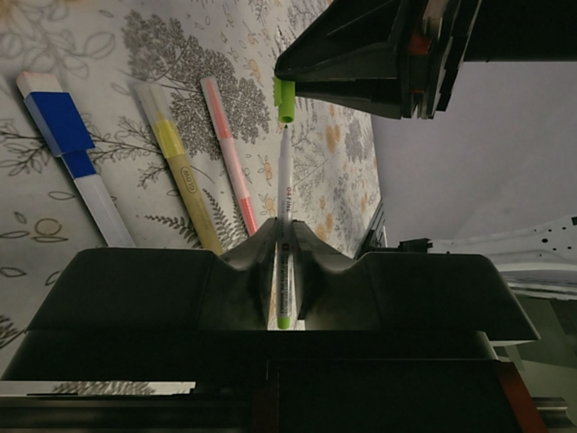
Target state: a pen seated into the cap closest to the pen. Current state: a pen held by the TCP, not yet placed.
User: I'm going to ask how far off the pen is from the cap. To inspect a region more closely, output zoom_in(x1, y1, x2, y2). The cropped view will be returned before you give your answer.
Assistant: zoom_in(240, 90, 340, 190)
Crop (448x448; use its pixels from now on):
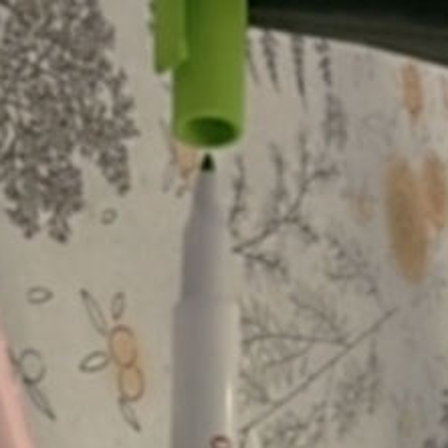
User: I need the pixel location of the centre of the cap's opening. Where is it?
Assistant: (208, 131)
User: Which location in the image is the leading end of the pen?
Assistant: (207, 152)
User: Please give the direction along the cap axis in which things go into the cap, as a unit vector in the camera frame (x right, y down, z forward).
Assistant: [0.01, -1.00, 0.10]
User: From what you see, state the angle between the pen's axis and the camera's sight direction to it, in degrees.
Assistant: 65°
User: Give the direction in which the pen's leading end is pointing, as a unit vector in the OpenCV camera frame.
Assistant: [0.01, -1.00, 0.05]
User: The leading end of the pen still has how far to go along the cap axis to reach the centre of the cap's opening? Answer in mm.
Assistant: 4.3 mm
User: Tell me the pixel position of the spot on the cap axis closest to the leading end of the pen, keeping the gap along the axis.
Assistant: (207, 158)
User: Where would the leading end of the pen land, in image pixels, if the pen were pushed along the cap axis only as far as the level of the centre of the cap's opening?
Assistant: (208, 125)
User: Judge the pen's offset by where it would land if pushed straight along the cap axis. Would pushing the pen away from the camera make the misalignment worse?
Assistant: No
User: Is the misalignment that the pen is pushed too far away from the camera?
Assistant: No
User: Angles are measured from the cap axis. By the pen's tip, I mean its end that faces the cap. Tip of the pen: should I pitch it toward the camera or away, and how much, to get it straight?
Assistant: Away, 3°
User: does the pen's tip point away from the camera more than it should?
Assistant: no
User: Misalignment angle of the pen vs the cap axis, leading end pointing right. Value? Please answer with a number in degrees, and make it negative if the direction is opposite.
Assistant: 0
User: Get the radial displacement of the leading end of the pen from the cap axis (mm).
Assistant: 1.8 mm
